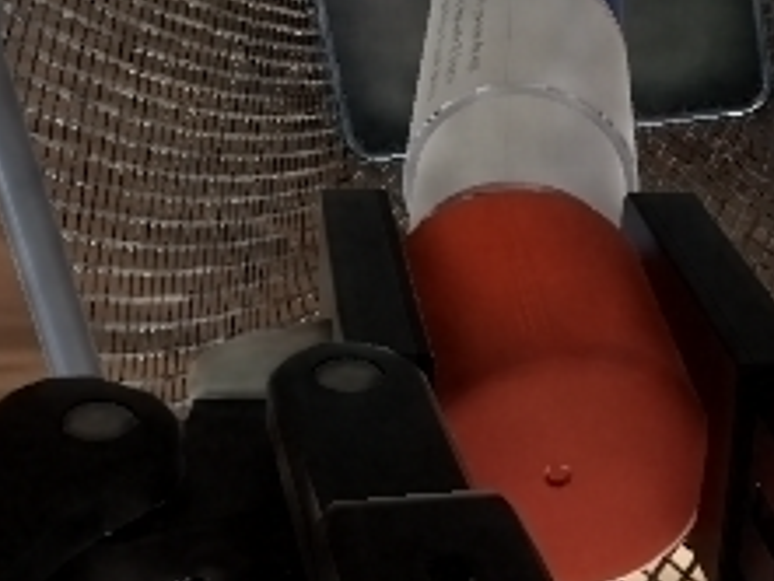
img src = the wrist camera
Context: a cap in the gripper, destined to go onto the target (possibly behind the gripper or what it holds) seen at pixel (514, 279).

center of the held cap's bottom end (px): (509, 308)
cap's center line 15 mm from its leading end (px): (536, 399)
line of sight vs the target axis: 32°
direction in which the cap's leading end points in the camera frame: [0.02, -0.39, 0.92]
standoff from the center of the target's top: 7.8 mm
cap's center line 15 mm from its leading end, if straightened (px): (506, 401)

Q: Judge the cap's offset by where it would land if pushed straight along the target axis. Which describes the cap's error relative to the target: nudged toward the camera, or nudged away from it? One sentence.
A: It's nudged toward the camera.

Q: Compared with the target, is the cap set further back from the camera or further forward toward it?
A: Further forward

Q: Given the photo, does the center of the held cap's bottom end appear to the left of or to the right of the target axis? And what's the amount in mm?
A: 0.4 mm left
